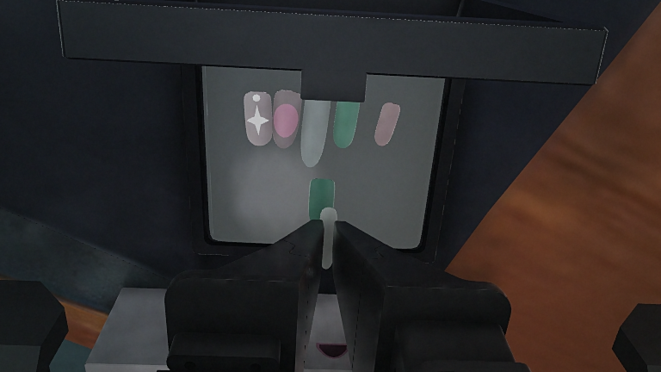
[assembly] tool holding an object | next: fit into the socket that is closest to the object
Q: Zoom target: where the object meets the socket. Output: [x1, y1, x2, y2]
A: [220, 132, 460, 372]
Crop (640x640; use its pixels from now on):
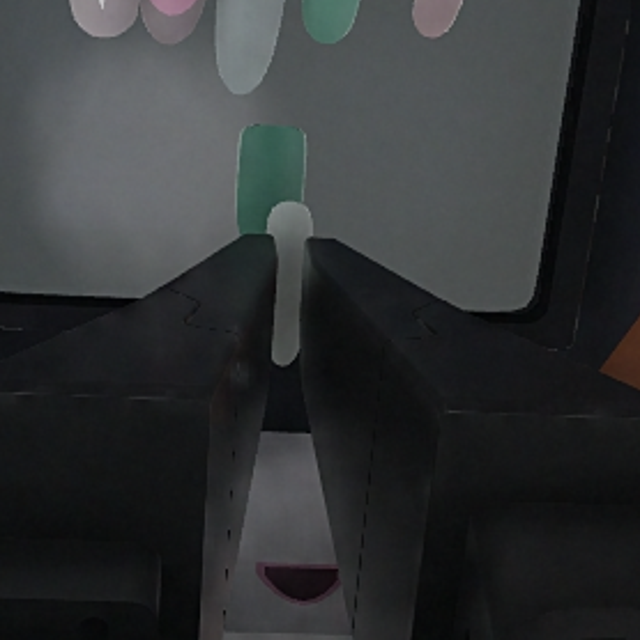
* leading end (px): (282, 364)
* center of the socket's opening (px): (302, 584)
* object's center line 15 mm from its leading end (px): (288, 254)
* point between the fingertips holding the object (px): (293, 260)
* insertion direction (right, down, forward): [-0.06, 0.89, 0.46]
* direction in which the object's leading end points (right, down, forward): [-0.05, 0.98, 0.20]
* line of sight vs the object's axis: 70.0°

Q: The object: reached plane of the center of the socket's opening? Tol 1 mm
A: no
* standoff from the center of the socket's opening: 33.1 mm
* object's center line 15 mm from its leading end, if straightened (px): (288, 267)
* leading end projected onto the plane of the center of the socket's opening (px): (269, 557)

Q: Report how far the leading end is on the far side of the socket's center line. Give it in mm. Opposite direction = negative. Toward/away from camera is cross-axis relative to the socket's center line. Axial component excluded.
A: 4.7

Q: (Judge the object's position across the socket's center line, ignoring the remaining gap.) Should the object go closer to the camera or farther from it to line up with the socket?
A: Closer

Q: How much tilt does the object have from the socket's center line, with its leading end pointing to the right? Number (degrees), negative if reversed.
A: 0.8

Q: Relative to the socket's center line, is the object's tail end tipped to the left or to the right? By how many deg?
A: 0.8° left

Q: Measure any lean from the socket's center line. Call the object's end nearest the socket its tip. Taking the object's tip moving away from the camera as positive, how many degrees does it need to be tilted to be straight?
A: 15.7°
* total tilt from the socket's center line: 15.7°
